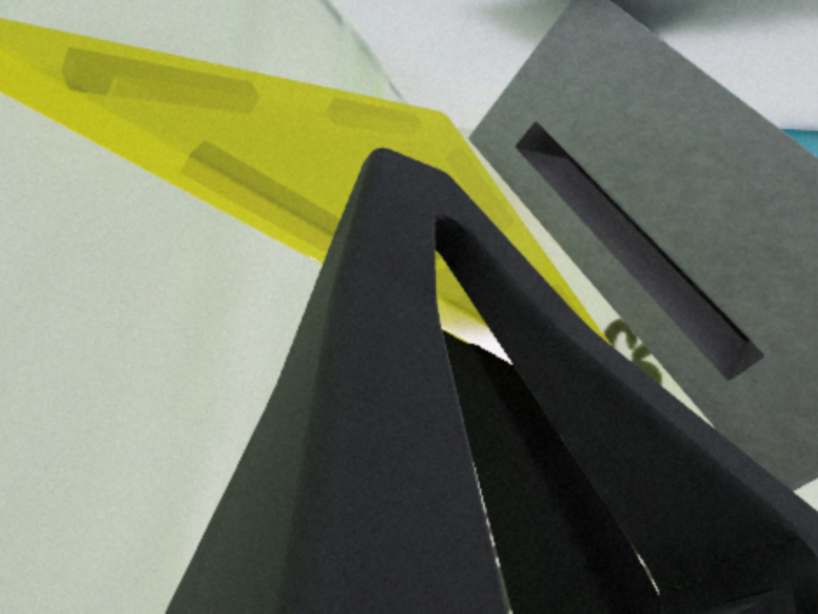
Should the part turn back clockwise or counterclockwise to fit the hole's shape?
counterclockwise
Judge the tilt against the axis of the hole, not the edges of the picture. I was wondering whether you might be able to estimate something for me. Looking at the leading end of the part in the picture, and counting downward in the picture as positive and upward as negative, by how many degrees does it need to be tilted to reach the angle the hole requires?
+3°
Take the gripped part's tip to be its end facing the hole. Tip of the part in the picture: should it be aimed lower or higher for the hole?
lower
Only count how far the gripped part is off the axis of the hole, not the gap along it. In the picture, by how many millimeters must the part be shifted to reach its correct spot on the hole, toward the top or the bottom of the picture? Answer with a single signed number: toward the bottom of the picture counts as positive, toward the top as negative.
-0.6 mm
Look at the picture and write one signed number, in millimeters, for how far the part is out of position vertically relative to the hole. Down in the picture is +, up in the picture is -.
+0.6 mm
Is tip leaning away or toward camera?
away
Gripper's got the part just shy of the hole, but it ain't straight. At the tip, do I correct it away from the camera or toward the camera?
Toward
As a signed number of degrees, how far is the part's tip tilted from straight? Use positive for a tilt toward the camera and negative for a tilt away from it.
-2°
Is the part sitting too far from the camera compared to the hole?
Yes
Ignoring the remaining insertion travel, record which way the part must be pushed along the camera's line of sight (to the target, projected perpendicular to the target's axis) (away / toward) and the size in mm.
Toward, 8.1 mm
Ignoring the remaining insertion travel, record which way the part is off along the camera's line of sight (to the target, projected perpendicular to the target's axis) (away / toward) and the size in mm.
Away, 8.1 mm
